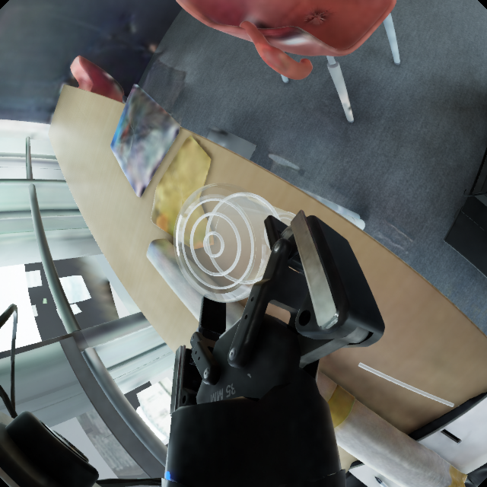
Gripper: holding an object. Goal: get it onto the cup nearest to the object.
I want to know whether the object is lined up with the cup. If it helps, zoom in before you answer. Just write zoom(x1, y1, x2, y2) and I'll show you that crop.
zoom(140, 120, 370, 350)
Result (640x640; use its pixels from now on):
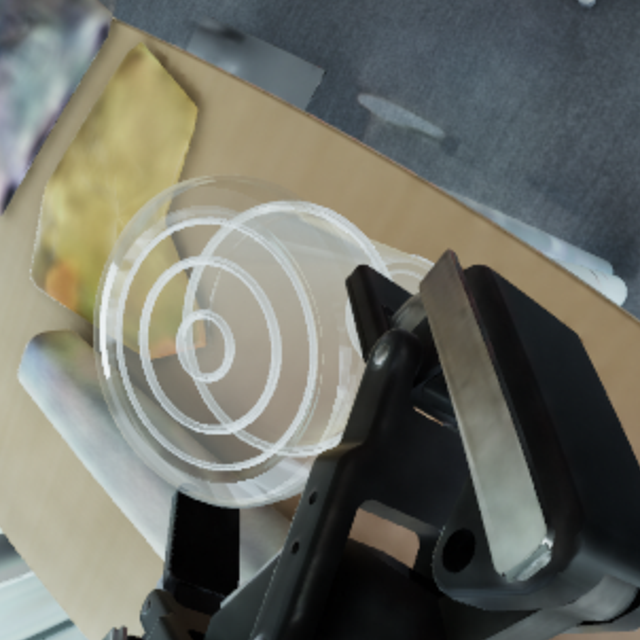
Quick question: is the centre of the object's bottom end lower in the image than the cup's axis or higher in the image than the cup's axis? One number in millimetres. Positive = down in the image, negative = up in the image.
1.9
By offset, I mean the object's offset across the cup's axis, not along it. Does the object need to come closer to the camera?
No.
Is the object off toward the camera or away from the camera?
toward the camera
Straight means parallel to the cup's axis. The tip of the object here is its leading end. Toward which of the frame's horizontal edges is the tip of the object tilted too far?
Toward the top edge
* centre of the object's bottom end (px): (222, 342)
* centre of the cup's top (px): (278, 329)
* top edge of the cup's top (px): (263, 202)
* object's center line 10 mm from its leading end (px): (200, 346)
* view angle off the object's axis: 38.4°
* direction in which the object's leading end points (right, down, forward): [0.53, -0.11, 0.84]
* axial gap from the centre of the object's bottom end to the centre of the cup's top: 47.3 mm
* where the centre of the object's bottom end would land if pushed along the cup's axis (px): (305, 332)
